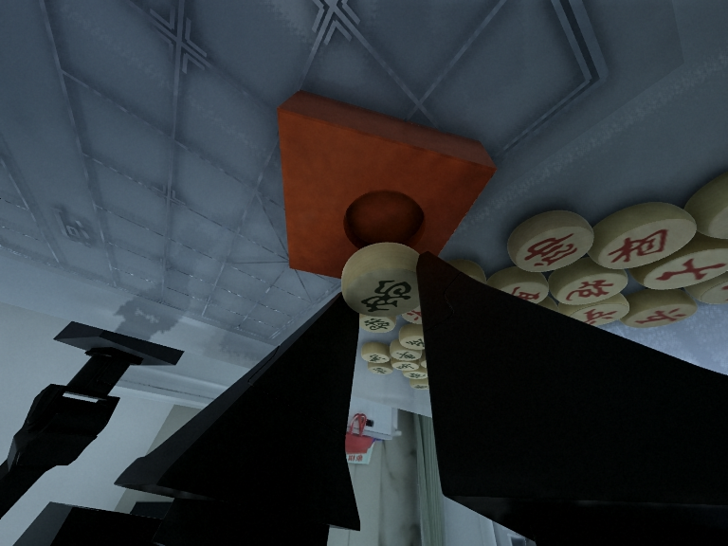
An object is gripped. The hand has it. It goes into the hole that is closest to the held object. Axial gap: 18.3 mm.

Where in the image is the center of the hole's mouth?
x=383, y=227
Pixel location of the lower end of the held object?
x=383, y=271
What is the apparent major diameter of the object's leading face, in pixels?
81 px
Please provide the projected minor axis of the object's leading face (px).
53 px
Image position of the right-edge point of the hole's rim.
x=424, y=229
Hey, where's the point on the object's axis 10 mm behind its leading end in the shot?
x=385, y=289
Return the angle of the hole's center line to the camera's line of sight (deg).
38.1°
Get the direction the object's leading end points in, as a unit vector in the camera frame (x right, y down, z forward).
[-0.03, -0.75, 0.66]
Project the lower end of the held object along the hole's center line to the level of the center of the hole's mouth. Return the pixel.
x=385, y=243
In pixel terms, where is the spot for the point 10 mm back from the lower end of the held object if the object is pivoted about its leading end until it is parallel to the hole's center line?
x=382, y=289
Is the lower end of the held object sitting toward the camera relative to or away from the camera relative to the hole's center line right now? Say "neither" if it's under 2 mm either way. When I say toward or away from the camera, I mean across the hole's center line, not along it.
away
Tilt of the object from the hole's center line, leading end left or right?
left
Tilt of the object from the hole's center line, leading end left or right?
left
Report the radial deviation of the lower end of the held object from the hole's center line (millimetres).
9.5 mm
